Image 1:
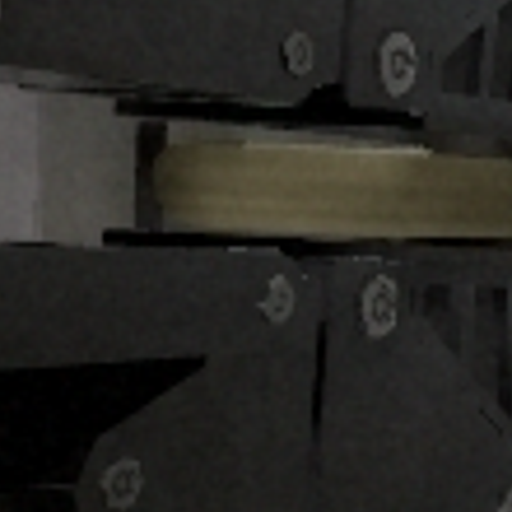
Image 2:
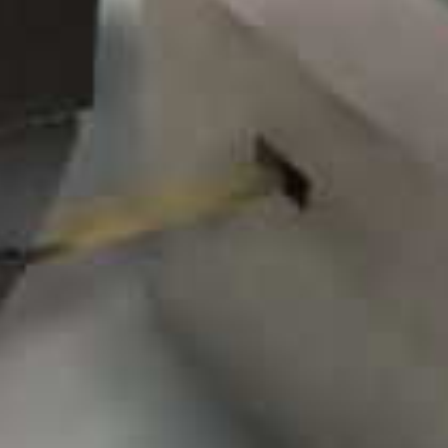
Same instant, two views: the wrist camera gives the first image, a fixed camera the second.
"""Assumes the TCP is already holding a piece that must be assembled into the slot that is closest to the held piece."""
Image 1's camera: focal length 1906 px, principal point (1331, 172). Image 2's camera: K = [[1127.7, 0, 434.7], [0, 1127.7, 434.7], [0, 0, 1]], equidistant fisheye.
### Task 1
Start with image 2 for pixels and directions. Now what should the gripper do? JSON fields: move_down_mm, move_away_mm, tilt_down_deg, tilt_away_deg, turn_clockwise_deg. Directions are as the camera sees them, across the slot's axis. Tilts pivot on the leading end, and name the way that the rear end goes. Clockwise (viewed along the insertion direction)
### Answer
{"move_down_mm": 0.0, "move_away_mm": 0.2, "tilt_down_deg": 2, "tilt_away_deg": 1, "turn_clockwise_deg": 16}
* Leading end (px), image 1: (158, 181)
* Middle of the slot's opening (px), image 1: (150, 182)
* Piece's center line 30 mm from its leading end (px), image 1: (422, 195)
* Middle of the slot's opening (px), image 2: (281, 172)
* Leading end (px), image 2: (275, 173)
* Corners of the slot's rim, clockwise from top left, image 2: (256, 132), (310, 180), (307, 214), (254, 164)
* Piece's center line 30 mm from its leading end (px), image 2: (58, 233)
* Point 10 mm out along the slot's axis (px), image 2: (213, 192)
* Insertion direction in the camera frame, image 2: [0.78, -0.36, 0.51]
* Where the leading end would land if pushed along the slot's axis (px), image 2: (281, 172)
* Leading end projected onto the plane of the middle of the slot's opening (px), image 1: (149, 180)
